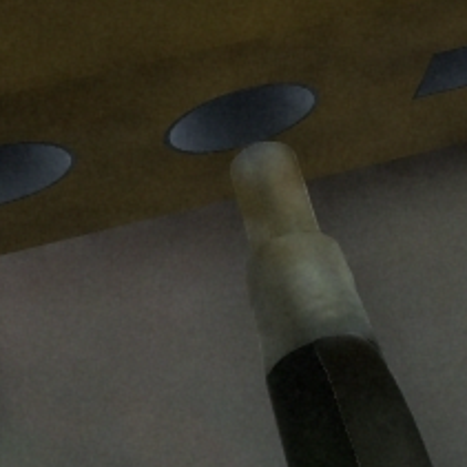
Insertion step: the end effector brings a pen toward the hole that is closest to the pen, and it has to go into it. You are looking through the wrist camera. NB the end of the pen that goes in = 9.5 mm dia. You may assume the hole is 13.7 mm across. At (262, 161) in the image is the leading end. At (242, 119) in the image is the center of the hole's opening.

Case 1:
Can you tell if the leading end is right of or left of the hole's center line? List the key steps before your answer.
Leading end at (262, 161), hole at (242, 119)
Gap along the axis ≈ 4.4 mm
Pushed straight in, it lands at (248, 117)
Its miss has a component of 6.6 px right
Scale that way ≈ 10.97 px/mm
Offset = 6.6 / 10.97 = 0.6 mm
Final answer: Right
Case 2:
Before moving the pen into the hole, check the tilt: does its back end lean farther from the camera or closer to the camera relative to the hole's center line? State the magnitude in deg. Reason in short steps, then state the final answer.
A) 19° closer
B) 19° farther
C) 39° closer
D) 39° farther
If it were straight, the pen would be seen about 71° from end-on
It's seen about 52° from end-on
Its back end leans 71 - 52 = 19° closer to the camera, so its leading end points farther from the camera
Final answer: A
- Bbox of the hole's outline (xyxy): [170, 85, 313, 151]
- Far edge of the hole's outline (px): (249, 143)
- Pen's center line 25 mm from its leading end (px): (337, 397)
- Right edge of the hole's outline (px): (313, 97)
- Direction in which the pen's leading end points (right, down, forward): [-0.23, -0.73, 0.64]
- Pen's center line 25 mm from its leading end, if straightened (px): (345, 429)
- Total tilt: 20°
